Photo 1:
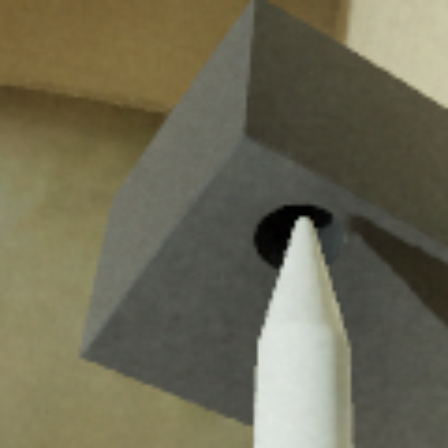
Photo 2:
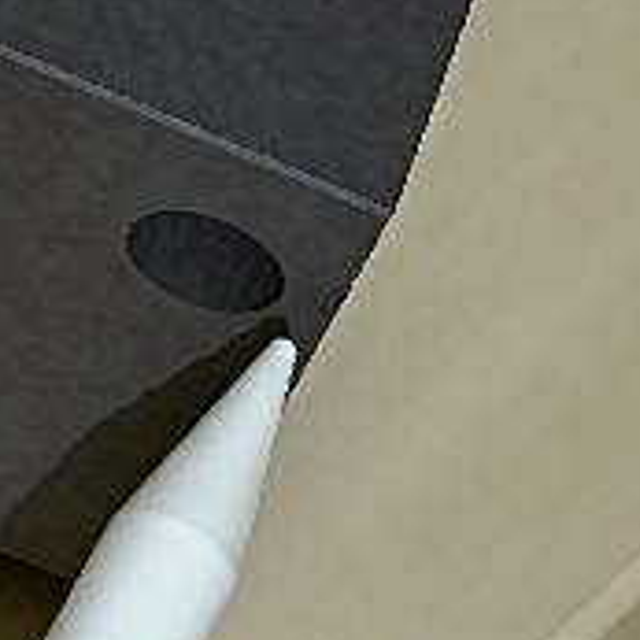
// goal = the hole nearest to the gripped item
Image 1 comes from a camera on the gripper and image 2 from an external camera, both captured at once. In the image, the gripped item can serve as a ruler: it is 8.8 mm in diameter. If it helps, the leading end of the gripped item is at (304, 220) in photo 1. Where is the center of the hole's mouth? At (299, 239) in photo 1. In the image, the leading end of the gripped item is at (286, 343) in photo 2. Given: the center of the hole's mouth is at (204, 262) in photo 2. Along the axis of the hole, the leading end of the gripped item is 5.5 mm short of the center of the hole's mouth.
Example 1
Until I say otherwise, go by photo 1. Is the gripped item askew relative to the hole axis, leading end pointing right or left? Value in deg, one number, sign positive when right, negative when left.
0
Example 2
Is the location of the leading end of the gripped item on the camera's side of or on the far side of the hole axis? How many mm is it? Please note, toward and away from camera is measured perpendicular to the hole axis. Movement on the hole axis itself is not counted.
7.3 mm to the camera's side
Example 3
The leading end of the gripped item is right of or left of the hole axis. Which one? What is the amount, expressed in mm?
0.5 mm right
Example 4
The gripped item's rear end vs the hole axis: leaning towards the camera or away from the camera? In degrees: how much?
8 deg away
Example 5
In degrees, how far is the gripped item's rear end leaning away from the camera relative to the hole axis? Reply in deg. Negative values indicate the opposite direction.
8
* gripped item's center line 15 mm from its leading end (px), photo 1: (303, 333)
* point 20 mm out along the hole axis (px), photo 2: (108, 515)
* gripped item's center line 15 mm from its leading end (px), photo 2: (185, 530)
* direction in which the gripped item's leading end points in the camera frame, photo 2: [0.45, -0.76, 0.47]
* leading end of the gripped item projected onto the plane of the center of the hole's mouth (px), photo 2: (312, 274)
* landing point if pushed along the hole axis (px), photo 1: (304, 189)
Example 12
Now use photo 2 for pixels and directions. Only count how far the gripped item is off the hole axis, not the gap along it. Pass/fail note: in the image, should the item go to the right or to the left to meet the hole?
To the left
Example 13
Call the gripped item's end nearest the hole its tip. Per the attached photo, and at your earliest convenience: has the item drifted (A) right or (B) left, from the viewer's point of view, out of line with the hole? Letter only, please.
A
